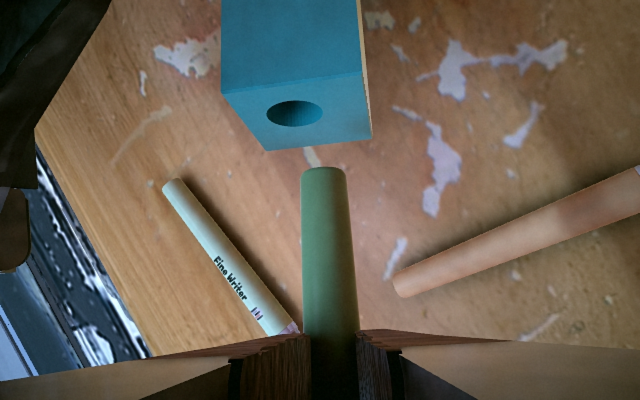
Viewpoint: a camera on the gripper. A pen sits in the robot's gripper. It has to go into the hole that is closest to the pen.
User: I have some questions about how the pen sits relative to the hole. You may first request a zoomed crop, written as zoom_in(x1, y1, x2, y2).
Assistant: zoom_in(70, 0, 430, 360)
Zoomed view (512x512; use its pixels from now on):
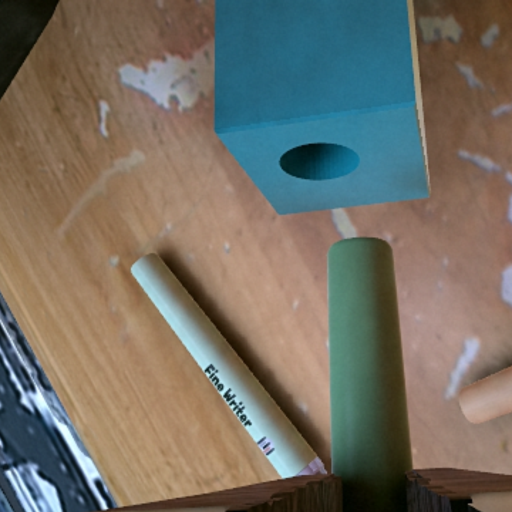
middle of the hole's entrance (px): (319,162)
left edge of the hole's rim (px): (279,164)
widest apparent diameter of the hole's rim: 81 px
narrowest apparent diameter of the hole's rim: 37 px
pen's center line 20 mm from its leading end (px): (367,387)
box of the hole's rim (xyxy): [279, 142, 359, 180]
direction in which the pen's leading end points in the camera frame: [-0.05, -0.95, 0.30]
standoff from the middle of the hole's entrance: 12.4 mm
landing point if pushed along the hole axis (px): (355,166)
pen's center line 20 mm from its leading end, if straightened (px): (368,388)

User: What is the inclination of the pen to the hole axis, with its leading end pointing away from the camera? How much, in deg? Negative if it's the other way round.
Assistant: 1

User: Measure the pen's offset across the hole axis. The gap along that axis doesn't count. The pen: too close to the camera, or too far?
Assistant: Too far

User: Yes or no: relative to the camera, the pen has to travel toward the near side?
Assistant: Yes

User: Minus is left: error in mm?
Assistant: 5.1 mm

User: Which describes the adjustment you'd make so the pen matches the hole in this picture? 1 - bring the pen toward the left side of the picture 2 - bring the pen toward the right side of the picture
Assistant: 1
